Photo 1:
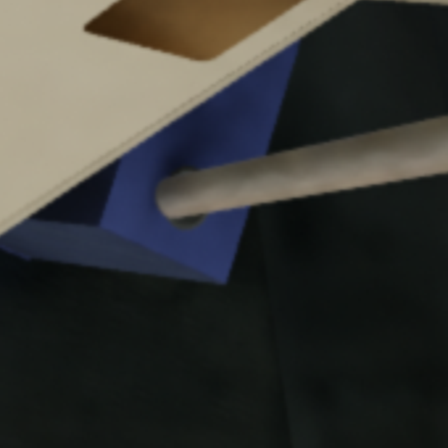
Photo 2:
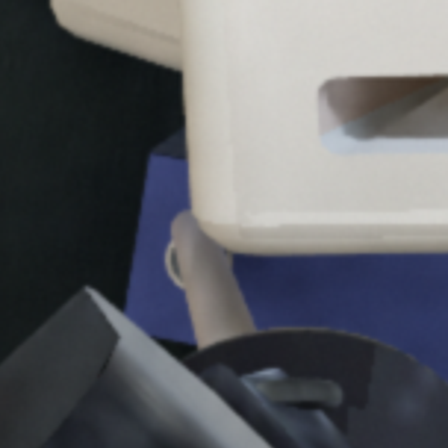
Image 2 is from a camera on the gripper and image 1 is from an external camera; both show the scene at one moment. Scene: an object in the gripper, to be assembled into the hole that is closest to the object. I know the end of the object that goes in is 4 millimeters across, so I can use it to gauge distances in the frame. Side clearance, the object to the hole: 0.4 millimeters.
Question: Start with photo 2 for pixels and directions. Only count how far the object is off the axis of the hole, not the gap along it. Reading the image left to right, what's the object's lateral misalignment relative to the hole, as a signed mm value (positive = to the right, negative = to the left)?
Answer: -0.6 mm
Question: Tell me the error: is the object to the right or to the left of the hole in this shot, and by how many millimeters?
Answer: To the left, 0.6 millimeters
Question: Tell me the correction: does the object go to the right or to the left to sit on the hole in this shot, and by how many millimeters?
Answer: To the right, 0.6 millimeters
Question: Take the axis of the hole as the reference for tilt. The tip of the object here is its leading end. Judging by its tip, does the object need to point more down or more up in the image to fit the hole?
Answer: down
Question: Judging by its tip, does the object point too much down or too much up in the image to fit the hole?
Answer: up
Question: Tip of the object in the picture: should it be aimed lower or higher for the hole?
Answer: lower
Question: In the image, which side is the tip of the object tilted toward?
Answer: Left
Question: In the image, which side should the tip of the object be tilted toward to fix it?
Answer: Right
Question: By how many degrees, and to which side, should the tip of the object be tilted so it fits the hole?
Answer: 11.9° to the right
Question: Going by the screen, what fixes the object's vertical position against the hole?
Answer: Bring it lower
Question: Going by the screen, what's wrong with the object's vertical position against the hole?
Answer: It's high
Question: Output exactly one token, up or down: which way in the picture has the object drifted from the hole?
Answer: up
